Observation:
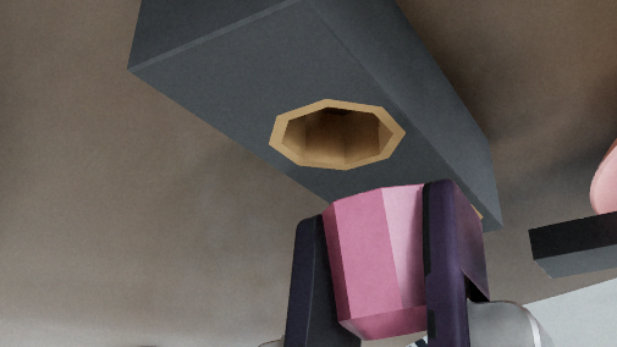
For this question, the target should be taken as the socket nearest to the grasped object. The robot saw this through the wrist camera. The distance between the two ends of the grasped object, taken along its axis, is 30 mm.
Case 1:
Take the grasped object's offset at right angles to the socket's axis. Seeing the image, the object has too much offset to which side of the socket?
The right
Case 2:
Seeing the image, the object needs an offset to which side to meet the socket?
The left
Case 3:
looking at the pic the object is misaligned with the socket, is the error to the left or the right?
to the right
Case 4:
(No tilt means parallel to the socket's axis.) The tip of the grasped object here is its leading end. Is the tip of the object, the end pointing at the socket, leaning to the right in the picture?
No
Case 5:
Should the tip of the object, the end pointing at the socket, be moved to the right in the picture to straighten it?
Yes
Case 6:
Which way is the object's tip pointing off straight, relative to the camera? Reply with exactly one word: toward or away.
toward
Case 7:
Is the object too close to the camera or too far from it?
Too close
